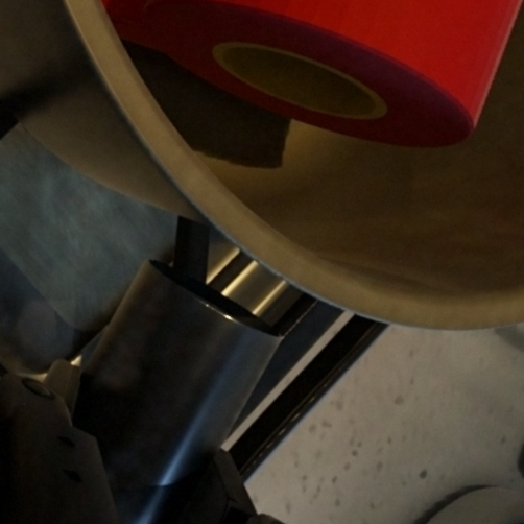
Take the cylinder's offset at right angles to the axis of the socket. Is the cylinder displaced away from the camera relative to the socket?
No

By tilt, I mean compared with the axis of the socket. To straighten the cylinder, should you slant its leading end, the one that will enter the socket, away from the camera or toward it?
away

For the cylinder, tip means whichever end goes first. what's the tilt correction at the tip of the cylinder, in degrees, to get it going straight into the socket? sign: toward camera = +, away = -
-4°

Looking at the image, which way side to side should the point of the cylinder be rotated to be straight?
Left

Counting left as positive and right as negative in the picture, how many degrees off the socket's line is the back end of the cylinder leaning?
8°
